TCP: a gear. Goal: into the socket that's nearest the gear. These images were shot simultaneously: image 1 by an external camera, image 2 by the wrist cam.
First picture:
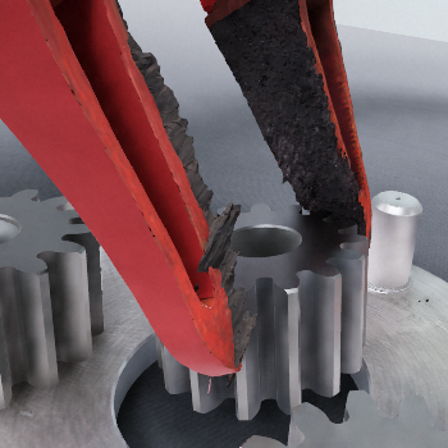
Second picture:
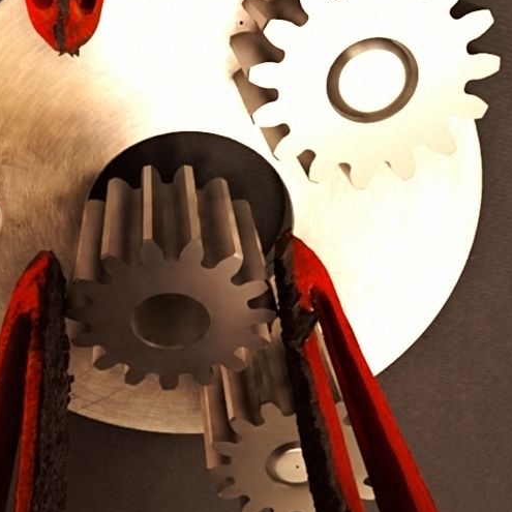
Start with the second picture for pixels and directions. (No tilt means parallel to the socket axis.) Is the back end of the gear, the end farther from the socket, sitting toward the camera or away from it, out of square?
Away from it
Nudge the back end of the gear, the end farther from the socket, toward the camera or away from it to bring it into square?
Toward the camera
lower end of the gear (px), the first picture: (266, 348)
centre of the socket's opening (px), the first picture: (249, 377)
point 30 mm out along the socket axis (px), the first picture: (259, 250)
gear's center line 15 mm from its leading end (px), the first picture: (263, 285)
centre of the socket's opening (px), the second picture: (187, 227)
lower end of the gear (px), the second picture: (166, 238)
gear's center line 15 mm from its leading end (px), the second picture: (168, 284)
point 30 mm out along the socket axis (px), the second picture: (196, 311)
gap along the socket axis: 0.39 cm
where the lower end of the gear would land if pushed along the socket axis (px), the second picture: (165, 229)
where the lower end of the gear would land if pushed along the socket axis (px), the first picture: (264, 362)
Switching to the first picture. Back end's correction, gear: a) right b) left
a
